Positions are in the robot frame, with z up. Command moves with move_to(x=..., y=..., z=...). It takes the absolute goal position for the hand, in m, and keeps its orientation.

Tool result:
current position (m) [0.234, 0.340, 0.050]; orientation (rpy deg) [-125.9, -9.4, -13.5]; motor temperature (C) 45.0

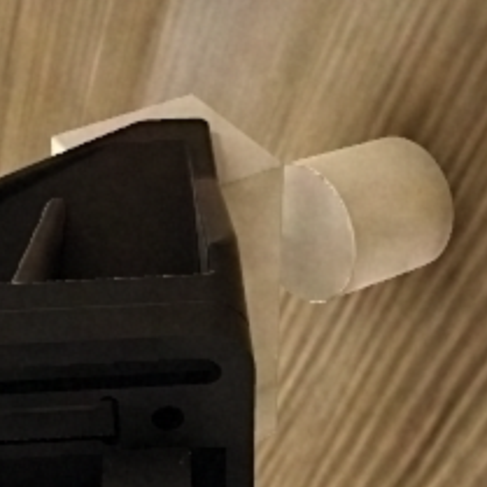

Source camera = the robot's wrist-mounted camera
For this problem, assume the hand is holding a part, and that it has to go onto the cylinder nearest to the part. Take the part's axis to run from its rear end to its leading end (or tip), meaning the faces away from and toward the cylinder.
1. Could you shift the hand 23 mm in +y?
move_to(x=0.234, y=0.363, z=0.050)

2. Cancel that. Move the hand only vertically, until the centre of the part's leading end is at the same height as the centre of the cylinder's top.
move_to(x=0.234, y=0.340, z=0.030)
